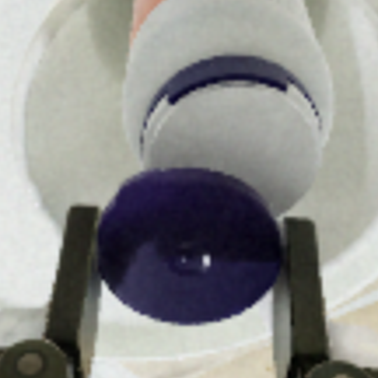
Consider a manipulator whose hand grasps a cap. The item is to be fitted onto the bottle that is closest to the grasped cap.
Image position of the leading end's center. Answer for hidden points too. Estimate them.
[187, 243]
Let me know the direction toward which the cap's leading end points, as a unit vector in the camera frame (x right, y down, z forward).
[0.03, -0.65, 0.76]
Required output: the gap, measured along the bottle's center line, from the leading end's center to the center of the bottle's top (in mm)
11.6
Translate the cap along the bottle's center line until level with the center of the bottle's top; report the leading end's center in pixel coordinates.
[186, 210]
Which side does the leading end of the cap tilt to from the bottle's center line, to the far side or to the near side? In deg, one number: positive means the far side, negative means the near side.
1
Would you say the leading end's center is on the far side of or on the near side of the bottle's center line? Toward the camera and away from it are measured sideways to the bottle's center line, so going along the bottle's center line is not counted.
Far side
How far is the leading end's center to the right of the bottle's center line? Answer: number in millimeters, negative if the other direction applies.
-10.4
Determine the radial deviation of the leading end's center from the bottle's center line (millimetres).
15.2
